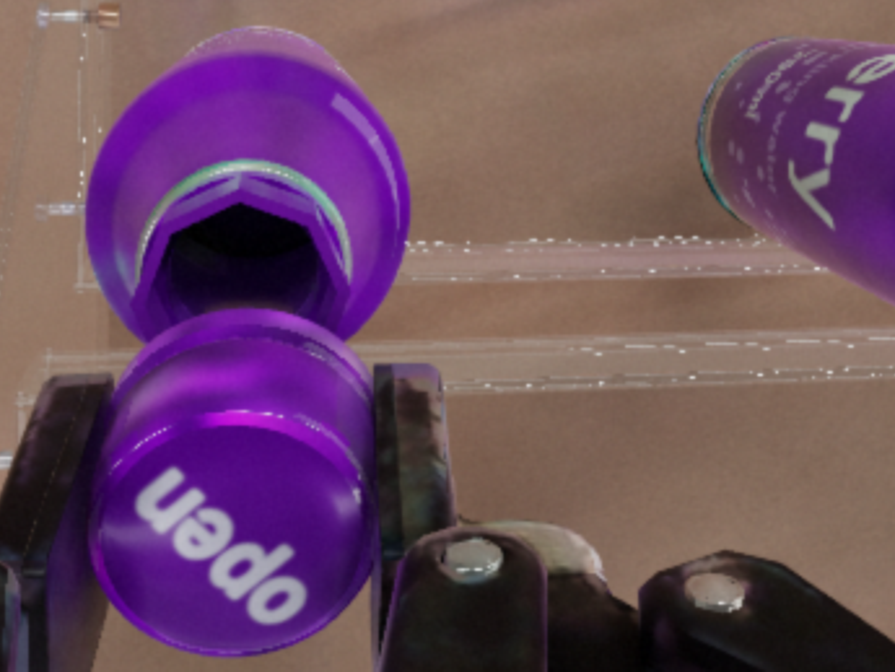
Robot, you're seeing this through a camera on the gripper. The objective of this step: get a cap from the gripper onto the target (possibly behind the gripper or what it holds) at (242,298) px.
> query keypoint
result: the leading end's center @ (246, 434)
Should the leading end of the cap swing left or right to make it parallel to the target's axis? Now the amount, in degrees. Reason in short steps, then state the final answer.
Leading end at (246, 434)
10 mm back along its center line: (239, 492)
If it were straight, that would be at (244, 464)
The difference has a component of 5.5 px left
At about 10.3 px/mm, that's 5.5 / 10.3 = 0.5 mm
Its rear end leans asin(0.5 / 10) = 3° that way, so its leading end points right
Answer: 3 degrees left
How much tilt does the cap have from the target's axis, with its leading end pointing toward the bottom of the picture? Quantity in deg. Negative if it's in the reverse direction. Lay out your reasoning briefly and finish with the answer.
Leading end at (246, 434)
10 mm back along its center line: (239, 492)
If it were straight, that would be at (244, 464)
The difference has a component of 29.4 px toward the bottom of the picture
At about 10.28 px/mm, that's 29.4 / 10.28 = 2.9 mm
Its rear end leans asin(2.9 / 10) = 17° that way, so its leading end points toward the top of the picture
Answer: -17
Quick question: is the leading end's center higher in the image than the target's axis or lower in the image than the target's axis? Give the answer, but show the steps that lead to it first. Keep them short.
Leading end at (246, 434), target at (242, 298)
Gap along the axis ≈ 9.1 mm
Pushed straight on, it lands at (247, 409)
Its miss has a component of 111.4 px toward the bottom of the picture
Scale that way ≈ 9.1 px/mm
Offset = 111.4 / 9.1 = 12.2 mm
Answer: lower
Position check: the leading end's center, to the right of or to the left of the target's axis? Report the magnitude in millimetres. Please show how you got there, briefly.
Leading end at (246, 434), target at (242, 298)
Gap along the axis ≈ 9.1 mm
Pushed straight on, it lands at (247, 409)
Its miss has a component of 6.2 px right
Scale that way ≈ 9.14 px/mm
Offset = 6.2 / 9.14 = 0.7 mm
Answer: 0.7 mm right
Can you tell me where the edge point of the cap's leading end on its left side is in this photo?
(104, 435)
